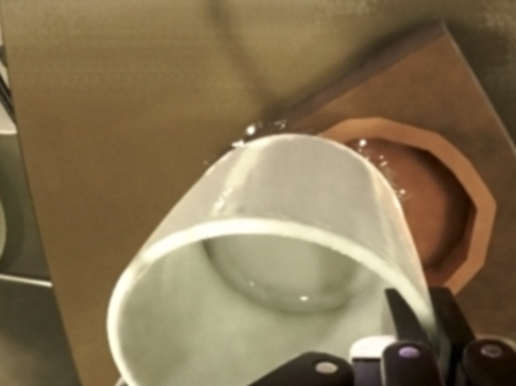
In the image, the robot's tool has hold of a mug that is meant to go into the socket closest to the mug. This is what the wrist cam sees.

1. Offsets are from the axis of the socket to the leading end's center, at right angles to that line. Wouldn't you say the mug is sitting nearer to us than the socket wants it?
Yes
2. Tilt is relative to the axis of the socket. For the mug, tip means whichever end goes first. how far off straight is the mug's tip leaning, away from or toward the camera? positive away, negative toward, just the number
-2°
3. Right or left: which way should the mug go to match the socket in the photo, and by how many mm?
Right, 30.7 mm
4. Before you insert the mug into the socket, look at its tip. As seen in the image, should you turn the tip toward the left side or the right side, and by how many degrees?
The right side, 4 degrees
